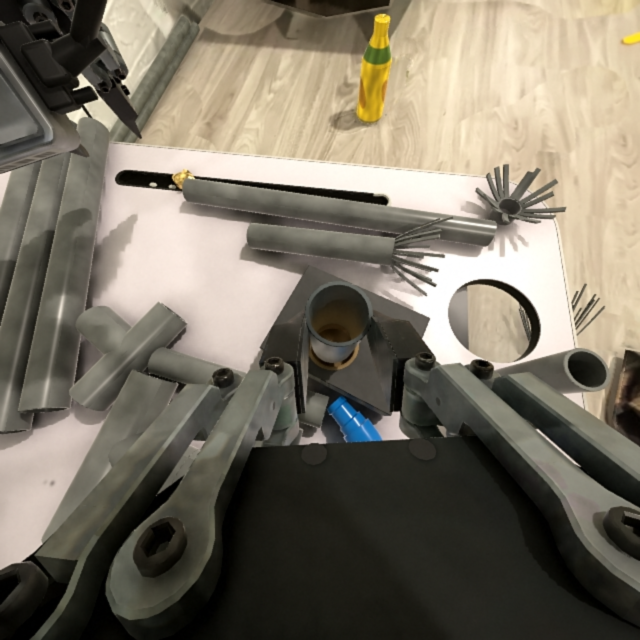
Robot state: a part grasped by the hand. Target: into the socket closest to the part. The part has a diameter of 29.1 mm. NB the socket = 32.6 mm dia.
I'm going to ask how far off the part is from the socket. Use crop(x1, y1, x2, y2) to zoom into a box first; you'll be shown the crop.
crop(260, 270, 390, 400)
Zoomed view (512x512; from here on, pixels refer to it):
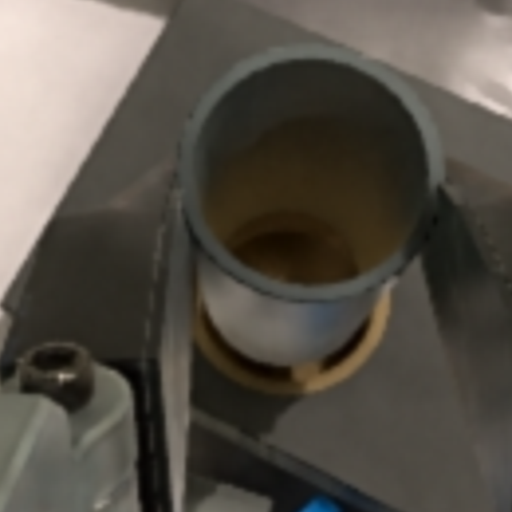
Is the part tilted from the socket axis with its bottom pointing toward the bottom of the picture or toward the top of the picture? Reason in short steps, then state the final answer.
Bottom at x=286, y=281
50 mm back along its center line: x=300, y=217
If it were straight, that would be at x=292, y=183
The difference has a component of 32.9 px toward the bottom of the picture
At about 7.29 px/mm, that's 32.9 / 7.29 = 4.5 mm
Its rear end leans asin(4.5 / 50) = 5° that way, so its bottom points toward the top of the picture
Answer: Up
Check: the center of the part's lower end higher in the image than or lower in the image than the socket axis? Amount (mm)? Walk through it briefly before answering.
Bottom at x=286, y=281, socket at x=286, y=291
Gap along the axis ≈ 7.8 mm
Pushed straight in, it lands at x=285, y=292
Its miss has a component of 1.7 px toward the bottom of the picture
Scale that way ≈ 5.36 px/mm
Offset = 1.7 / 5.36 = 0.3 mm
Answer: Lower, 0.3 mm
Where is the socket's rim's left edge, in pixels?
x=196, y=291
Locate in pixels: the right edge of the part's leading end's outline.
x=370, y=281
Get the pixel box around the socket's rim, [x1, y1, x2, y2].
[196, 205, 377, 381]
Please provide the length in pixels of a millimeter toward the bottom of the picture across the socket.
5.4
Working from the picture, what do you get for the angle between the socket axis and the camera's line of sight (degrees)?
14 degrees
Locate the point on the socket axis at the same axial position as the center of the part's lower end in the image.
x=287, y=280
